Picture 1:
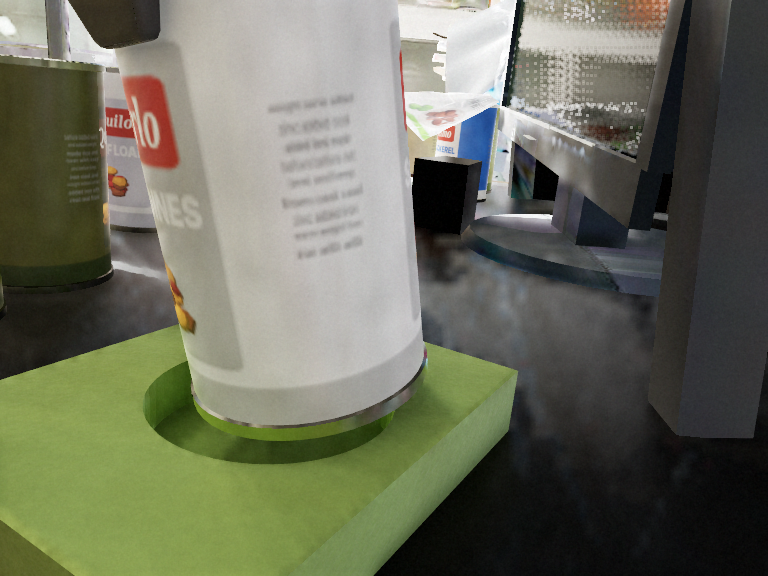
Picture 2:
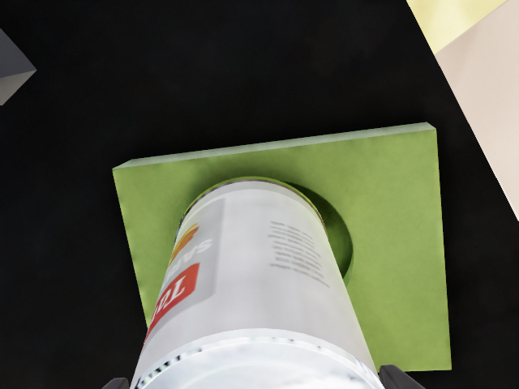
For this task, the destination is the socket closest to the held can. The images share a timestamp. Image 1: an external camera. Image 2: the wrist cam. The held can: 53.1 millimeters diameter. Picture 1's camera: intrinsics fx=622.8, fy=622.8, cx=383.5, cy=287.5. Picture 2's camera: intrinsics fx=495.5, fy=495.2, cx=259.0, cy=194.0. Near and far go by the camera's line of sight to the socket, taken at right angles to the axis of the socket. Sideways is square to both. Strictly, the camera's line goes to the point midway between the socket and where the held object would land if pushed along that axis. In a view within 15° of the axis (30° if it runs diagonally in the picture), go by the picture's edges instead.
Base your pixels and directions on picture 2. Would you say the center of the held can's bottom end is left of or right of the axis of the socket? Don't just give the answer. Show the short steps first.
Leading end at (251, 248), socket at (275, 255)
Gap along the axis ≈ 5.4 mm
Pushed straight in, it lands at (254, 243)
Its miss has a component of 23.7 px left
Scale that way ≈ 2.79 px/mm
Offset = 23.7 / 2.79 = 8.5 mm
=> left
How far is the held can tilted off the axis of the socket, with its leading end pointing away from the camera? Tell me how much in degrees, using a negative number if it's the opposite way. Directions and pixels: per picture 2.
-1
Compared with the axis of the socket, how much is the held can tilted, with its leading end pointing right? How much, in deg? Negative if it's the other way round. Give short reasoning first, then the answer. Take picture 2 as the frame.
Leading end at (251, 248)
50 mm back along its center line: (254, 335)
If it were straight, that would be at (218, 320)
The difference has a component of 38.9 px right
At about 3.95 px/mm, that's 38.9 / 3.95 = 9.8 mm
Its back end leans asin(9.8 / 50) = 11° that way, so its leading end points left
=> -11
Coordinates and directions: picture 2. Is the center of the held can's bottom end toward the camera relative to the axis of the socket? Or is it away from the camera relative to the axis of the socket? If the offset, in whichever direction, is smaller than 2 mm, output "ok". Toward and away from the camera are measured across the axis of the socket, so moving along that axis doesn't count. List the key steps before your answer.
Picture 2: leading end at (251, 248), socket at (275, 255)
Picture 1: leading end at (312, 370), socket at (273, 394)
Let g be the gap along the axis, d the offset away from picture 2's camera, and s the offset to the right in picture 2
s ≈ -8.5 mm
In picture 2 it looks 0.3 mm out along the axis: 0.4 g + 0.92 d + 0.06 s = 0.3
In picture 1 it looks 5.5 mm out along the axis: 0.89 g + 0.43 d - 0.16 s = 5.5
Solving: g = 5.4 mm, d = -1.4 mm
=> ok
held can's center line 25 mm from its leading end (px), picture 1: (296, 269)
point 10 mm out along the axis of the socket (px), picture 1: (275, 354)
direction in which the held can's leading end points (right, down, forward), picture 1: [0.09, 0.92, 0.37]
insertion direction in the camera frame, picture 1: [-0.09, 0.95, 0.29]
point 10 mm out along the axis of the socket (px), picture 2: (271, 266)
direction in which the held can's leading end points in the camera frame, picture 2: [-0.03, -0.34, 0.94]
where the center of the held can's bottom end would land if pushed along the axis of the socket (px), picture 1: (310, 391)
